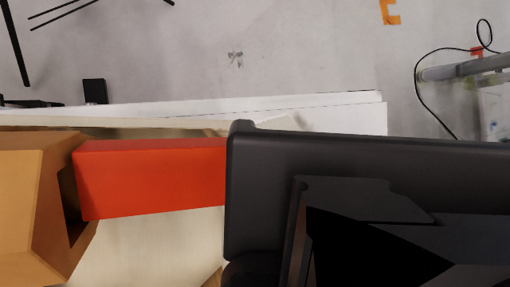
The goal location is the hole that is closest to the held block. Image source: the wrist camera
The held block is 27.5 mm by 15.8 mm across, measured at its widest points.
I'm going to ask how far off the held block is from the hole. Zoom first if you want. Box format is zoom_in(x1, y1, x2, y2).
zoom_in(10, 7, 290, 287)
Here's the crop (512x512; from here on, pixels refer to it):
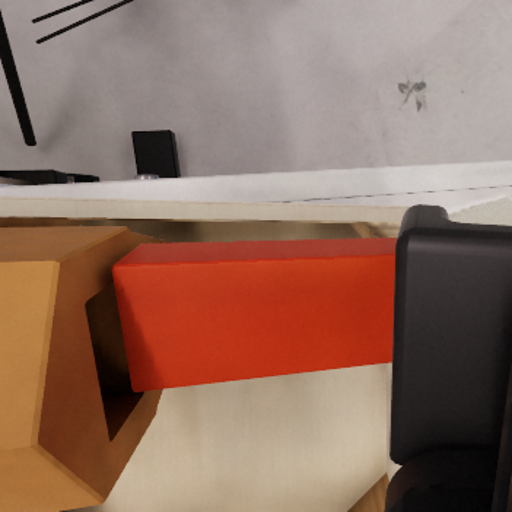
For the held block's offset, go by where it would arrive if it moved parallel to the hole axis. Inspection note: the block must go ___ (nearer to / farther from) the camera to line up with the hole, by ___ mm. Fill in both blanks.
Nearer to, 1.3 mm
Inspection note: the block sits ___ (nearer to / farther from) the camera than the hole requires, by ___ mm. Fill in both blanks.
Farther from, 1.3 mm
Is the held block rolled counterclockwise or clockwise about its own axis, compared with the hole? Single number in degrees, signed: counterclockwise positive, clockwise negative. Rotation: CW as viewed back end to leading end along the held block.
+2
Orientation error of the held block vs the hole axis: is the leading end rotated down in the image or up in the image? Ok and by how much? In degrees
0 degrees
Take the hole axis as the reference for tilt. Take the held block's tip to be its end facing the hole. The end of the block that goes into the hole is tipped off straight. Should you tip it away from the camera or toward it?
away
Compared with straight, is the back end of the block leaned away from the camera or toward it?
Away from the camera
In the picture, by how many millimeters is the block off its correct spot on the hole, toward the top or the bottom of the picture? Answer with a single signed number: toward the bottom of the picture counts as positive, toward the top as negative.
-7.6 mm
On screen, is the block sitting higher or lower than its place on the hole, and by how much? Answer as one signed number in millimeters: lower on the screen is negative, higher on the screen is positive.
+7.6 mm
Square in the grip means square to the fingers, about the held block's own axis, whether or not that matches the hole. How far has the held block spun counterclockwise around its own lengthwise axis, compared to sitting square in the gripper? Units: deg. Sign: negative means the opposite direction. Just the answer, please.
-3
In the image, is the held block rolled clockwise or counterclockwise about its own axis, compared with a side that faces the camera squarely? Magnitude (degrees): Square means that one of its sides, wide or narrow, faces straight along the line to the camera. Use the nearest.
counterclockwise, 23 degrees
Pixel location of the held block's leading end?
x=135, y=315
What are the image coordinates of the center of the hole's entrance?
x=118, y=353
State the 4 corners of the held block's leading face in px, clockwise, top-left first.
x=109, y=265, x=139, y=242, x=156, y=354, x=131, y=394
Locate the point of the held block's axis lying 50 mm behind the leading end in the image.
x=373, y=299
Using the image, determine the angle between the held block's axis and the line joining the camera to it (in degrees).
72 degrees
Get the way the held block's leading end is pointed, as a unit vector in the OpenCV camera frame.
[-0.95, 0.03, -0.31]
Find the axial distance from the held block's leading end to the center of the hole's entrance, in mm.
2.3 mm
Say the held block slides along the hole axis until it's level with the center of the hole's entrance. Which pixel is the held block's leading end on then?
x=122, y=316
